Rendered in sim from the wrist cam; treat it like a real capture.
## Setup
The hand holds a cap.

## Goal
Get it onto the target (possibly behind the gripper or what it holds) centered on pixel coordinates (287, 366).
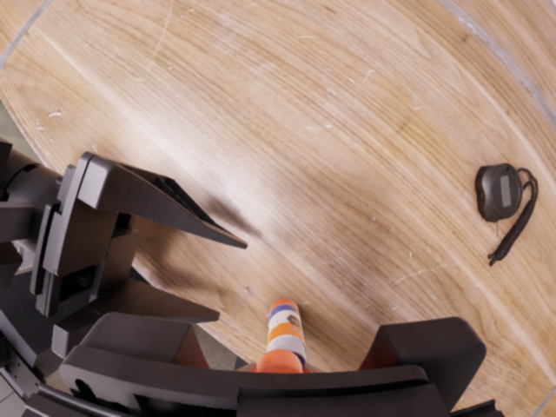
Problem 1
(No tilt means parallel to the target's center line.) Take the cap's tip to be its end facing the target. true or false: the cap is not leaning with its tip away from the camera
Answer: false

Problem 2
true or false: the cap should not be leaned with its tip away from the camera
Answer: true

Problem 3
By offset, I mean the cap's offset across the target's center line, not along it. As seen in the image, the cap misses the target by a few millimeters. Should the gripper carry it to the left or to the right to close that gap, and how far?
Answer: To the right, 5 mm

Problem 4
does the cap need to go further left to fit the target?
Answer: no

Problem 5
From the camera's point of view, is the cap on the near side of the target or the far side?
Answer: The near side.
